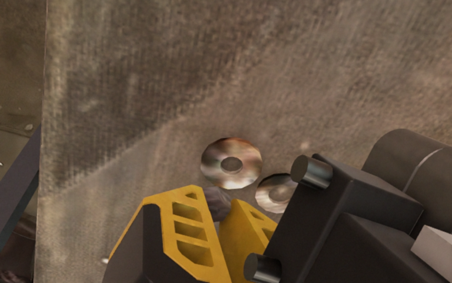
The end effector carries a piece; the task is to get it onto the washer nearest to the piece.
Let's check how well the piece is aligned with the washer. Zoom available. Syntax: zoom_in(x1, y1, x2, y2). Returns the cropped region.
zoom_in(120, 80, 290, 250)
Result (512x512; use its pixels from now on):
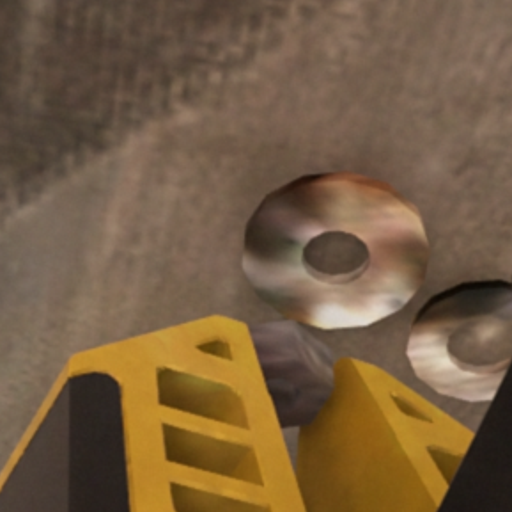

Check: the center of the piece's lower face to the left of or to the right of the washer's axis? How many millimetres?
Left, 9.6 mm

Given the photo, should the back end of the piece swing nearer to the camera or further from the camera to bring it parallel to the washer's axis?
Nearer

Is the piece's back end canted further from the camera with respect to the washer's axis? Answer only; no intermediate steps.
Yes

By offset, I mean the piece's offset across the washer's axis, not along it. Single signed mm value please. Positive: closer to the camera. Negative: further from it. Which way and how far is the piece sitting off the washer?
-1.1

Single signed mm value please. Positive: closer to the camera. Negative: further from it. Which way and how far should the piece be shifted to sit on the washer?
1.1

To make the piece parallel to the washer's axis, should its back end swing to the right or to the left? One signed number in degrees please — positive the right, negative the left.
-3

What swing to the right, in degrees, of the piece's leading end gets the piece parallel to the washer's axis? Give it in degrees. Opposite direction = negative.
+3
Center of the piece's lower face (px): (270, 357)
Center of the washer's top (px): (335, 257)
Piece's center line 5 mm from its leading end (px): (271, 386)
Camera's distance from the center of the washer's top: 18.3 cm
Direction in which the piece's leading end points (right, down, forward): [-0.05, -0.68, 0.74]
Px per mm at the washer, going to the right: 6.4
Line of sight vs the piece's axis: 51 deg
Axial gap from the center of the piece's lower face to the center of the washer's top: 21.0 mm
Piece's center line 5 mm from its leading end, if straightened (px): (269, 383)
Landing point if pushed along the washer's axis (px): (274, 262)
